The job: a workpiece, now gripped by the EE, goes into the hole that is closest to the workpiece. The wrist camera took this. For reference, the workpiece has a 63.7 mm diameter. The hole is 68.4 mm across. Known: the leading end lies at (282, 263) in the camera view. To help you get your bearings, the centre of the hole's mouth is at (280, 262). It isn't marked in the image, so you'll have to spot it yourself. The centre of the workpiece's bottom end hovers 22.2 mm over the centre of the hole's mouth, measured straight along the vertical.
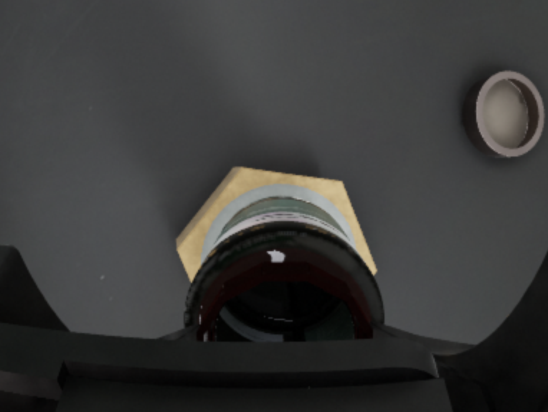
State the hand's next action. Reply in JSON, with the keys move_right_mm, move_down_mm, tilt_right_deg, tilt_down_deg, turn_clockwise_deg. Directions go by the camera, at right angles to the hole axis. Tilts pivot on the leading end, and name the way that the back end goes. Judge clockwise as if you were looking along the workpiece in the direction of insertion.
{"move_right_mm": 3.7, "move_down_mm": 3.6, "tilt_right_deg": 11, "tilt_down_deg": -4, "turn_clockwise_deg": 0}
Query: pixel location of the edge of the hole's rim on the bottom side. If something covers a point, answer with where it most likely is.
(281, 326)
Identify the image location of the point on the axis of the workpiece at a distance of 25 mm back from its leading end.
(282, 276)
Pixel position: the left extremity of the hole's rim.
(213, 263)
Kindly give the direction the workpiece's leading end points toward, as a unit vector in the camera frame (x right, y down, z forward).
[-0.01, 0.12, 0.99]
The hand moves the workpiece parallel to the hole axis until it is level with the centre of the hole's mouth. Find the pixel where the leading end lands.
(273, 255)
